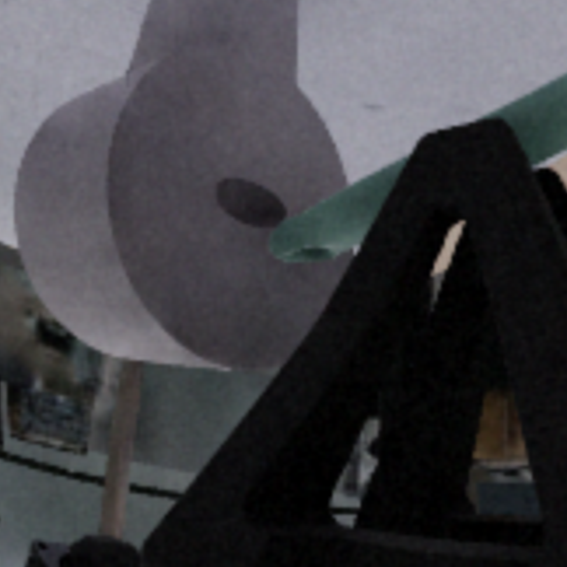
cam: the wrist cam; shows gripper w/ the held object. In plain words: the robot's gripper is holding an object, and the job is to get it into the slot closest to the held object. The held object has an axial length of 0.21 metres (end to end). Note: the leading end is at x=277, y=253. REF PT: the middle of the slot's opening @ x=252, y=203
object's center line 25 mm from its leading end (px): x=379, y=207
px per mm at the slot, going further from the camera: 3.4
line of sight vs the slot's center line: 44 degrees
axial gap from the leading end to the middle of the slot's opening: 7 mm
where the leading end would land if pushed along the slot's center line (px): x=252, y=255
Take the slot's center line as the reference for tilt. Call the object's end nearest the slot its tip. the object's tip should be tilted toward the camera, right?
no
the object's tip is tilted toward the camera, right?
yes
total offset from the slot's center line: 11 mm
